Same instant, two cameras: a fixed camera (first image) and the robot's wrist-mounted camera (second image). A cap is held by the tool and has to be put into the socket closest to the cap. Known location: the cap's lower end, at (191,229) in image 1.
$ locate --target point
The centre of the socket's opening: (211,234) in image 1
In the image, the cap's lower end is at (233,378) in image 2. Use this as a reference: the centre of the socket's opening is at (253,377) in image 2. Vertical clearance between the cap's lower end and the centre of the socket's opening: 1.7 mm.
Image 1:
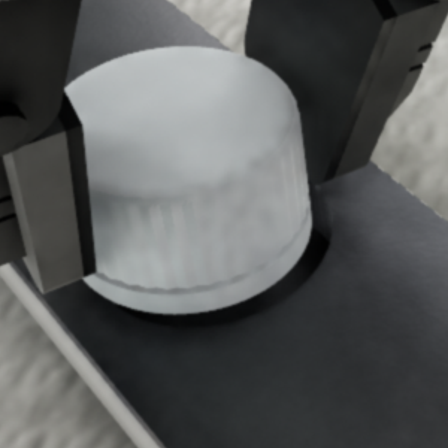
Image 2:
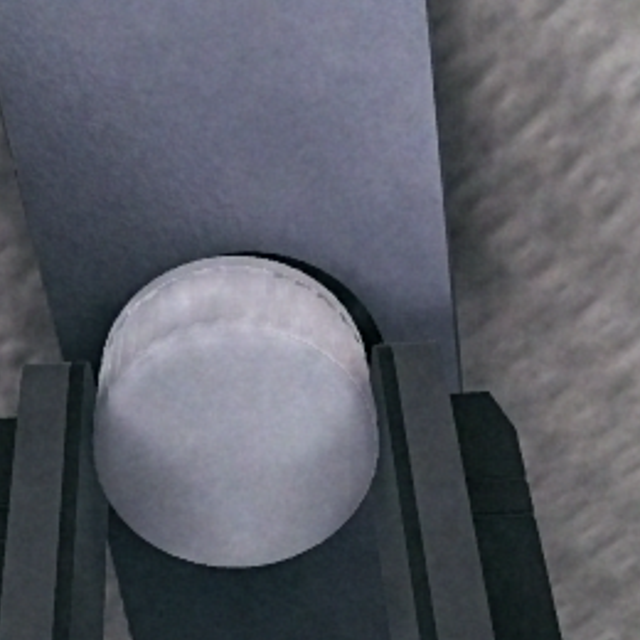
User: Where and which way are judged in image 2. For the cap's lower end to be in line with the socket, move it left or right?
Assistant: Right

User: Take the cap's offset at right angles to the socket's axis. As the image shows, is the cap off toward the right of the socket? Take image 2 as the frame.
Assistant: No

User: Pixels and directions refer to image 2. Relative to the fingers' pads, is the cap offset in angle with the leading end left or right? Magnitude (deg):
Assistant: 0 degrees

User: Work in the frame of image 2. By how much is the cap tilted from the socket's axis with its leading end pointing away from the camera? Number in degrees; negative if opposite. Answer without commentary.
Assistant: 1

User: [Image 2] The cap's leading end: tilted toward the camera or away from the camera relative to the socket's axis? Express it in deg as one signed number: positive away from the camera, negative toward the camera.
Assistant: 1

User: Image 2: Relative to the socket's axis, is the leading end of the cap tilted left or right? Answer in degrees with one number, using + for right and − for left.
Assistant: -5

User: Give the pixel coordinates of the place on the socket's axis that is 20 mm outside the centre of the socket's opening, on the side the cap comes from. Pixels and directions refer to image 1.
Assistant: (173,112)

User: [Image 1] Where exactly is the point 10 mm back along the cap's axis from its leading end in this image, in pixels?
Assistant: (178,168)

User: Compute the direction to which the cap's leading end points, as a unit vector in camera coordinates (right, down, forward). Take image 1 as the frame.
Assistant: [0.02, 0.62, 0.79]

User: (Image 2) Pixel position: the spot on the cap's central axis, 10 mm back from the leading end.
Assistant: (234,418)

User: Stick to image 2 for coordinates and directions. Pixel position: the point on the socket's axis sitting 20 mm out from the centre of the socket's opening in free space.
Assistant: (241,463)

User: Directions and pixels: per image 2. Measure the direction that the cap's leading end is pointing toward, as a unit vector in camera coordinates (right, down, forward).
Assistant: [-0.01, -0.45, 0.89]

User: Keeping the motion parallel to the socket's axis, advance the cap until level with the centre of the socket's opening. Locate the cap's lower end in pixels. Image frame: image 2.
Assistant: (235,371)

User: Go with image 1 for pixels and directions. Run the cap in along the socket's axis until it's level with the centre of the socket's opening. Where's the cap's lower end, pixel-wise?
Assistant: (194,238)

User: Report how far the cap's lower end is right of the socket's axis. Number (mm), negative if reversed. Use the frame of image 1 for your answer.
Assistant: -2.3

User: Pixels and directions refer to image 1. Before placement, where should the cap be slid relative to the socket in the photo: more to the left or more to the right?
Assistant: It should be slid more to the right.

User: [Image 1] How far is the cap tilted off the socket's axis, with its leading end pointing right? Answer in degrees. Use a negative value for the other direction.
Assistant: -5

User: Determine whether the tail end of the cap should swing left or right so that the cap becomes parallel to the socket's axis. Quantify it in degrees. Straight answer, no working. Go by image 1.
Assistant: Left, 5 degrees

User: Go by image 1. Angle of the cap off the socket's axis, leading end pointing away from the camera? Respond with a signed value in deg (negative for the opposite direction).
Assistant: -1
